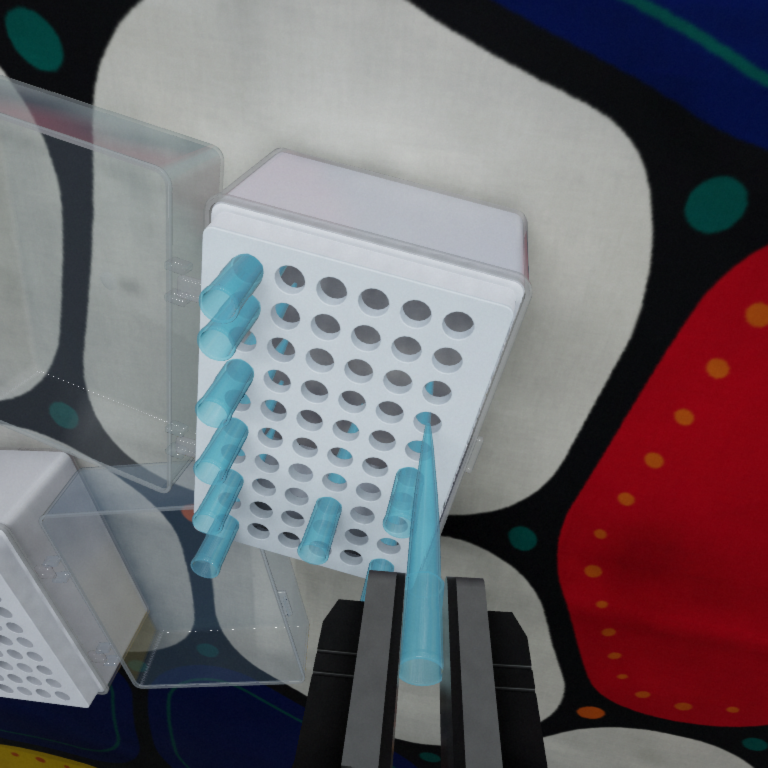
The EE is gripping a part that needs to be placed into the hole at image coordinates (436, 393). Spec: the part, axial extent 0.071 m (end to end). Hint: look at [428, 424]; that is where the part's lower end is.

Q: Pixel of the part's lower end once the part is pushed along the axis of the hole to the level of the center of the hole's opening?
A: [428, 421]

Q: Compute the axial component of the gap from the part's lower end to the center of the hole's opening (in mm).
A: 1.6

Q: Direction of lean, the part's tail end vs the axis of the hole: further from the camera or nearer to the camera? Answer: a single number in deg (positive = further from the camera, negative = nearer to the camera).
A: -1

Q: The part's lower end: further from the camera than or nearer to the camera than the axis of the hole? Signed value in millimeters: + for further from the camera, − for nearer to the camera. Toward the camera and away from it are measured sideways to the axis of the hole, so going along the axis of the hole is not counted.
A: 9.6

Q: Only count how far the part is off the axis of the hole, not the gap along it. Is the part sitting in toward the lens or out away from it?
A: out

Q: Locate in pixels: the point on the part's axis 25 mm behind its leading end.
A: [426, 490]

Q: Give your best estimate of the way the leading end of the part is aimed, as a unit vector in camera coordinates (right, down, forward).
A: [0.07, -0.57, 0.82]

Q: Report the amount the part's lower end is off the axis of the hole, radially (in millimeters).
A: 9.6
